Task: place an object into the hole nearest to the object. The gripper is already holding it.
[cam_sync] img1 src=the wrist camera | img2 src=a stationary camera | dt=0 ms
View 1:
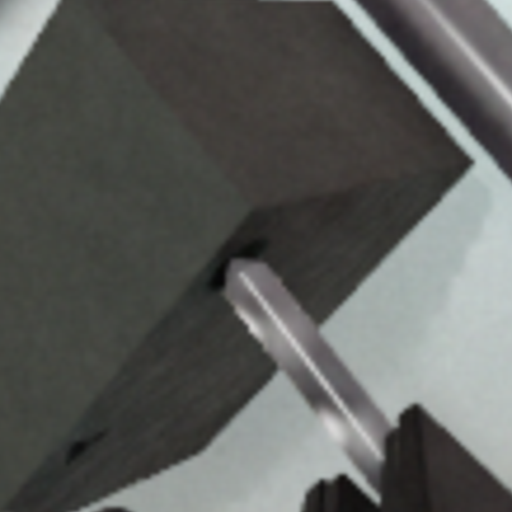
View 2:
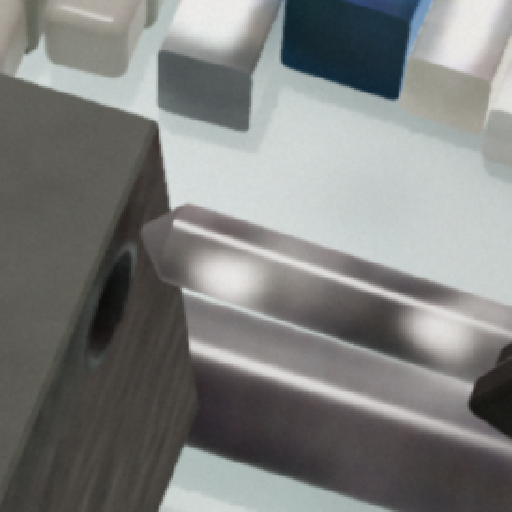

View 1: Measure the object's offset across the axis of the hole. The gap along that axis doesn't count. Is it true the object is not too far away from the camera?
Yes
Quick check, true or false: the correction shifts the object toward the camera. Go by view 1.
False
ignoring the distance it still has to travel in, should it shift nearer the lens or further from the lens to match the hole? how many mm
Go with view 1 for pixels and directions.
further from the lens, 9.7 mm
